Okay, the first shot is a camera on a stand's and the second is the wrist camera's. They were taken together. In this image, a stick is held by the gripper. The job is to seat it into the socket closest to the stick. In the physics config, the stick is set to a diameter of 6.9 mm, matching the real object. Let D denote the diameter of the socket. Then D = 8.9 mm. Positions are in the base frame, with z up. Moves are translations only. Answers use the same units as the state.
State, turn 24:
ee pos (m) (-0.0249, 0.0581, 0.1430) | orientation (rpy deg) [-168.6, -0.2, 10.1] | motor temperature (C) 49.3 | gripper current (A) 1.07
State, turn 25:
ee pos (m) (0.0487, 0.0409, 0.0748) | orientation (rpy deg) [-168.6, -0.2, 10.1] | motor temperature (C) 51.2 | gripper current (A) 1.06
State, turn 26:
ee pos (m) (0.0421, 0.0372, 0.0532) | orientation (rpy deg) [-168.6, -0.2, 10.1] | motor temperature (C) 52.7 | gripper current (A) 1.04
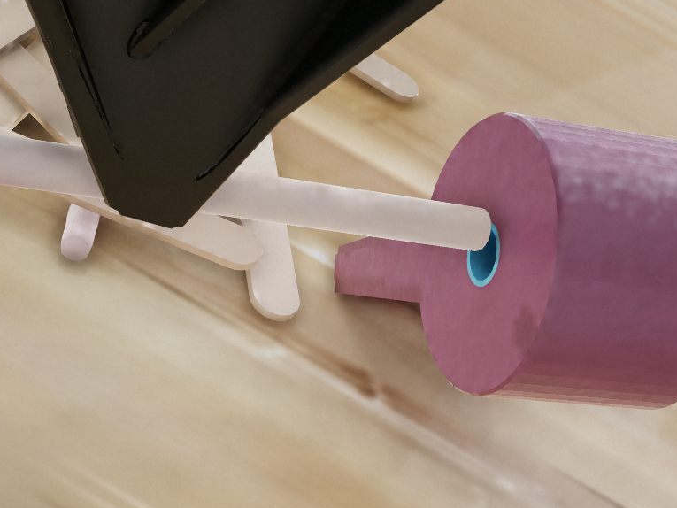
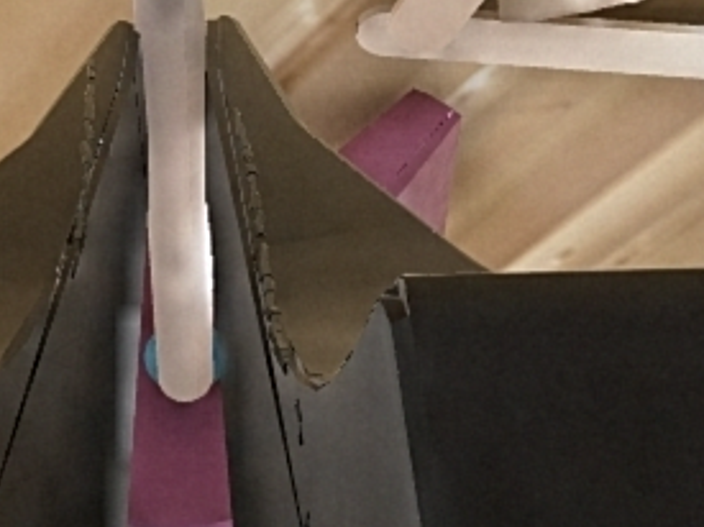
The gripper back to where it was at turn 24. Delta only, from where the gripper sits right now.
(-0.0670, 0.0209, 0.0898)
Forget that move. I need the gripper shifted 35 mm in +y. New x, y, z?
(0.0421, 0.0722, 0.0532)
